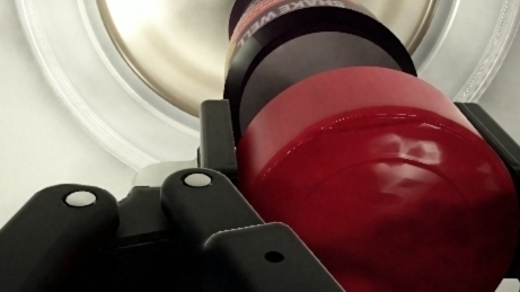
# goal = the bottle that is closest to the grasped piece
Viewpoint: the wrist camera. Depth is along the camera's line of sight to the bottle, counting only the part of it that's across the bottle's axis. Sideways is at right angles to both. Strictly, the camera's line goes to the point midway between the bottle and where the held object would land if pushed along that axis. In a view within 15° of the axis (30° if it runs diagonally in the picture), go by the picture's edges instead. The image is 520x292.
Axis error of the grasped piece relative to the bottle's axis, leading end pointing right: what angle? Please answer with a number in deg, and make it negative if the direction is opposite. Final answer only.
-1
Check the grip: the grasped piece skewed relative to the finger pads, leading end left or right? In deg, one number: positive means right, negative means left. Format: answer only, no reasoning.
0
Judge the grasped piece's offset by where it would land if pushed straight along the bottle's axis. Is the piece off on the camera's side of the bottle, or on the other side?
the other side
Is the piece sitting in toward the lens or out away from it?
out
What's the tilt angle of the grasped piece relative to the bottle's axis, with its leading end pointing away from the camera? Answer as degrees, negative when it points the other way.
-5
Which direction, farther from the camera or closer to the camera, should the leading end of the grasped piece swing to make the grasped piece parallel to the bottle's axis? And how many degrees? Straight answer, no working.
Farther, 5°
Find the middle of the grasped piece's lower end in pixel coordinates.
(353, 183)
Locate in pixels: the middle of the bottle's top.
(326, 116)
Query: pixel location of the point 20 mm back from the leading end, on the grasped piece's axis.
(376, 236)
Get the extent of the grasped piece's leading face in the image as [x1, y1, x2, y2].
[229, 65, 477, 287]
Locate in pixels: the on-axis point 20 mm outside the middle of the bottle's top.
(337, 145)
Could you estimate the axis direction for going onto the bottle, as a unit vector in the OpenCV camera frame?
[0.04, -0.28, 0.96]
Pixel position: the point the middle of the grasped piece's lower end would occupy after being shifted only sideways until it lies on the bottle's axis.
(347, 170)
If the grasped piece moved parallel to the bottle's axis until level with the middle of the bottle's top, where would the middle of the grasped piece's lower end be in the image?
(331, 127)
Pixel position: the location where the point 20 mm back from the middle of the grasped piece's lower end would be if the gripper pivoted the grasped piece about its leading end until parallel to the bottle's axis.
(371, 229)
